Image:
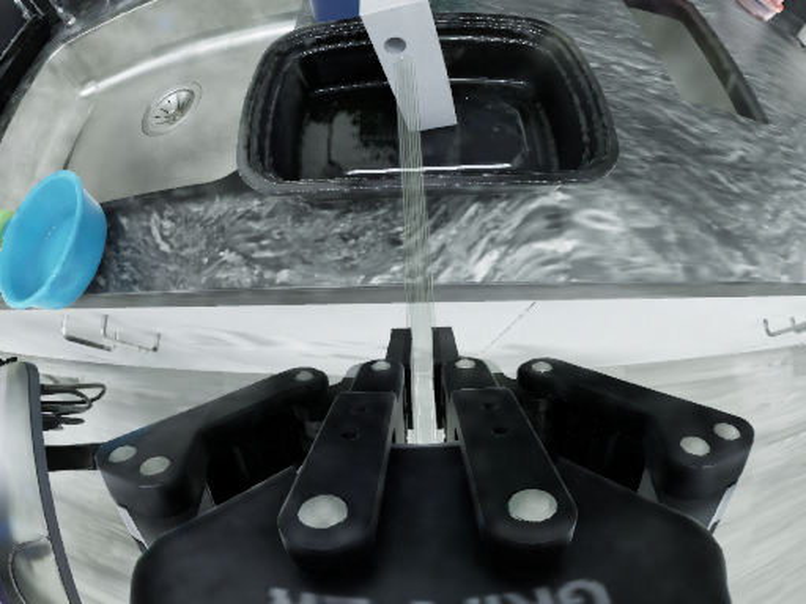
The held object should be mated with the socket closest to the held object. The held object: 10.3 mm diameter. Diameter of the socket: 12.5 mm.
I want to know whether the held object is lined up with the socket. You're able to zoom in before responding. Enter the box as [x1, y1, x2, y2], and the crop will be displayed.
[340, 0, 500, 160]
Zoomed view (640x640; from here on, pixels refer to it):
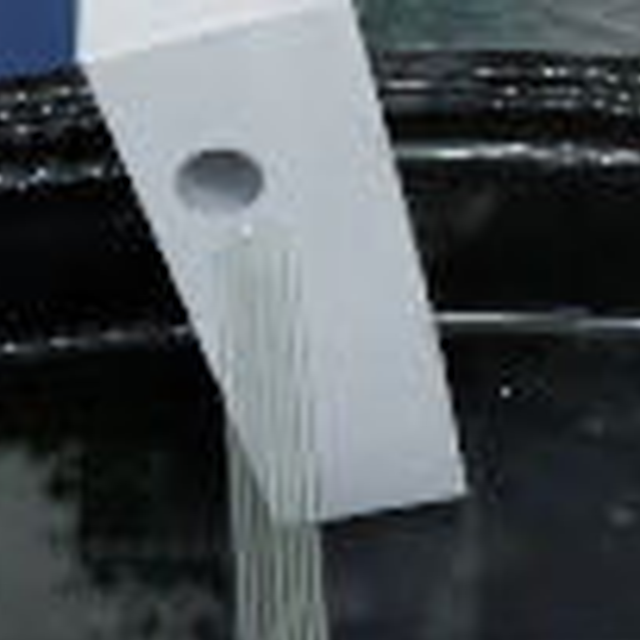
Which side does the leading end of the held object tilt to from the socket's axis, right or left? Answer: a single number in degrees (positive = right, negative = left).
0.7
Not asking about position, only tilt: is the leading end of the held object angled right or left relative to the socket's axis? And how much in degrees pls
right, 0.7°
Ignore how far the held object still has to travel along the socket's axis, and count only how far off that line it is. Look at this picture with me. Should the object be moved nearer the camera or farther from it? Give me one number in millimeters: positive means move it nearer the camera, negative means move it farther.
+1.9 mm
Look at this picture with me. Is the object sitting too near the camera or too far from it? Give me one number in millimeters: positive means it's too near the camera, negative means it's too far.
-1.9 mm
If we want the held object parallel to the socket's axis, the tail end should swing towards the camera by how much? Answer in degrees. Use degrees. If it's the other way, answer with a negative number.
-1.2
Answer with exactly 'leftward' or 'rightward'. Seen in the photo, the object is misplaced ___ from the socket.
rightward
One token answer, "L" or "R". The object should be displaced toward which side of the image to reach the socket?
L
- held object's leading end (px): (255, 248)
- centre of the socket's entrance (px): (219, 182)
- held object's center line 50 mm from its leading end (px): (274, 514)
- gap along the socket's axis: 13.5 mm
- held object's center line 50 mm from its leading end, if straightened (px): (280, 520)
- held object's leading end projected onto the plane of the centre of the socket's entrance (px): (249, 190)
